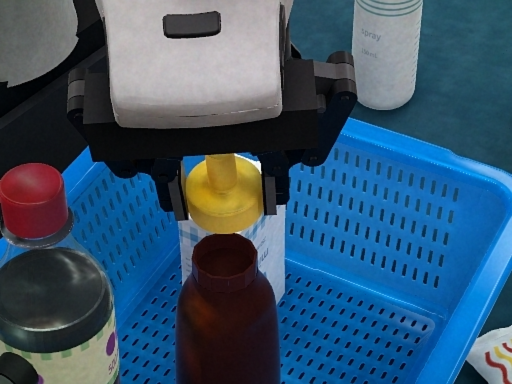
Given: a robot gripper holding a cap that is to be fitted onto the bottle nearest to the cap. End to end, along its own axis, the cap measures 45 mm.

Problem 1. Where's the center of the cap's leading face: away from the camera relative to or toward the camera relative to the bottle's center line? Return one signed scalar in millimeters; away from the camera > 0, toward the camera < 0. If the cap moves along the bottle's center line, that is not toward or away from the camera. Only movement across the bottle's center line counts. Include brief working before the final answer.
Leading end at (226, 203), bottle at (224, 255)
Gap along the axis ≈ 20.1 mm
Pushed straight on, it lands at (227, 231)
Its miss has a component of 24.1 px away from the camera
Scale that way ≈ 1.34 px/mm
Offset = 24.1 / 1.34 = 18.0 mm
=> 18.0
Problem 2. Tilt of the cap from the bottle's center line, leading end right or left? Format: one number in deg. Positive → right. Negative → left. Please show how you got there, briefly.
Leading end at (226, 203)
30 mm back along its center line: (221, 166)
If it were straight, that would be at (225, 160)
The difference has a component of 4.0 px left
At about 1.97 px/mm, that's 4.0 / 1.97 = 2.0 mm
Its rear end leans asin(2.0 / 30) = 4° that way, so its leading end points right
=> 4
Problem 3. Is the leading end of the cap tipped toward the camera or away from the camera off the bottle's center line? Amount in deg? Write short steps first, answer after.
Leading end at (226, 203)
30 mm back along its center line: (221, 166)
If it were straight, that would be at (225, 160)
The difference has a component of 5.5 px toward the camera
At about 1.31 px/mm, that's 5.5 / 1.31 = 4.2 mm
Its rear end leans asin(4.2 / 30) = 8° that way, so its leading end points away from the camera
=> away, 8°
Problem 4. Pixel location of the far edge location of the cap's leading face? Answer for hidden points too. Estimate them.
(225, 174)
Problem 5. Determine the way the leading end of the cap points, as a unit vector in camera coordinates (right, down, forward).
[0.07, 0.63, 0.78]
